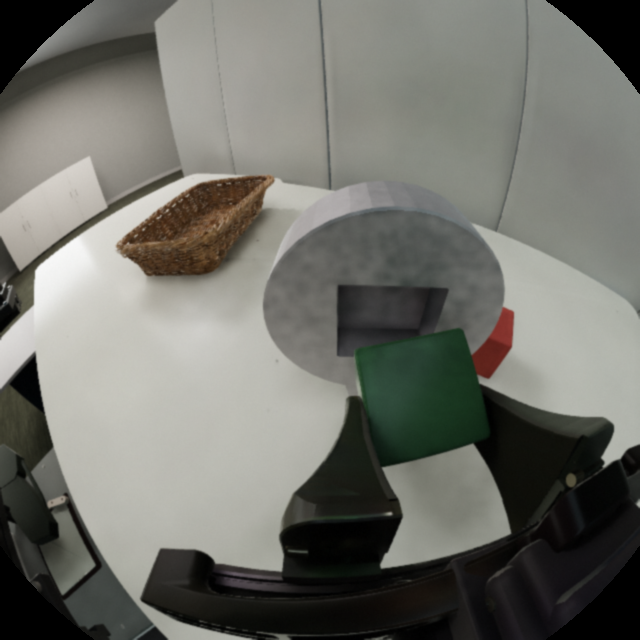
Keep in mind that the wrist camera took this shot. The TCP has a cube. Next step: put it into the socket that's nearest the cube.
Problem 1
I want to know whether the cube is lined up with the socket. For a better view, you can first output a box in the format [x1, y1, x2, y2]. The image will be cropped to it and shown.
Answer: [190, 220, 500, 530]
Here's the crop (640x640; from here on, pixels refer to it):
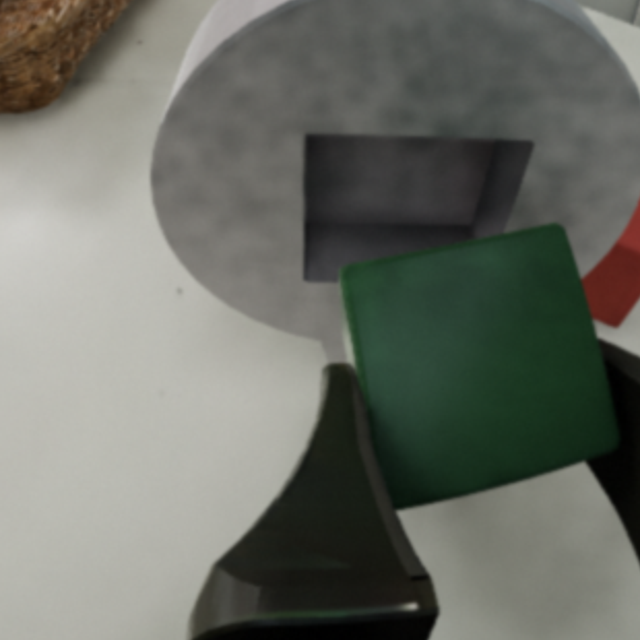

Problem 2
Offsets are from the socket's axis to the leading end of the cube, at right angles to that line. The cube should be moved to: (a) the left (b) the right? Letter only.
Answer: a

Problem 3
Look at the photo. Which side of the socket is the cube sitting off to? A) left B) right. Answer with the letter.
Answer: B

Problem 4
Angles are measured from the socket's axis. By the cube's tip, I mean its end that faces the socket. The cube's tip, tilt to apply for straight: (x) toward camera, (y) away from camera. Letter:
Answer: y

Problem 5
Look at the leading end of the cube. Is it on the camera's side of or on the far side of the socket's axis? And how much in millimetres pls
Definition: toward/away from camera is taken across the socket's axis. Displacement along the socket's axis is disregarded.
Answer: far side, 8 mm

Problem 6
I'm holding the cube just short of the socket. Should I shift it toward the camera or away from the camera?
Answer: I should shift it toward the camera.

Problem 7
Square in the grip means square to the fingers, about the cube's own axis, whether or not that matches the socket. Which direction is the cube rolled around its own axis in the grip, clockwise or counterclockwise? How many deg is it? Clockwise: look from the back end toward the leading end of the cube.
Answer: counterclockwise, 7°

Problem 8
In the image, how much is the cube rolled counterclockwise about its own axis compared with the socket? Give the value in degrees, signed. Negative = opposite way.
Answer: 5

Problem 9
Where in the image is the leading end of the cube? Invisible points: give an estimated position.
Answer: (438, 277)

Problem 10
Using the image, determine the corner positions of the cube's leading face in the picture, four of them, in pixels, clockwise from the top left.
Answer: (337, 264), (563, 218), (504, 285), (339, 318)

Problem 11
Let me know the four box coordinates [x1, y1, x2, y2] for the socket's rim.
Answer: [302, 133, 535, 283]

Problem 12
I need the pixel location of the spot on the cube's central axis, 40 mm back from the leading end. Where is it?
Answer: (473, 439)

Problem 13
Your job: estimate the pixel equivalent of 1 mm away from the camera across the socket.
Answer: 2.7

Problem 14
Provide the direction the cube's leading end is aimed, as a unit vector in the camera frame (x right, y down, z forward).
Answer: [-0.14, -0.90, 0.42]

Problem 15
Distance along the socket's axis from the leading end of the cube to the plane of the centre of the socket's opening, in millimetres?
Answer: 12 mm

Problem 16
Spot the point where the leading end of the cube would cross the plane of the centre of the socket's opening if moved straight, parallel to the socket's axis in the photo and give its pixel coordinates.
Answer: (432, 238)
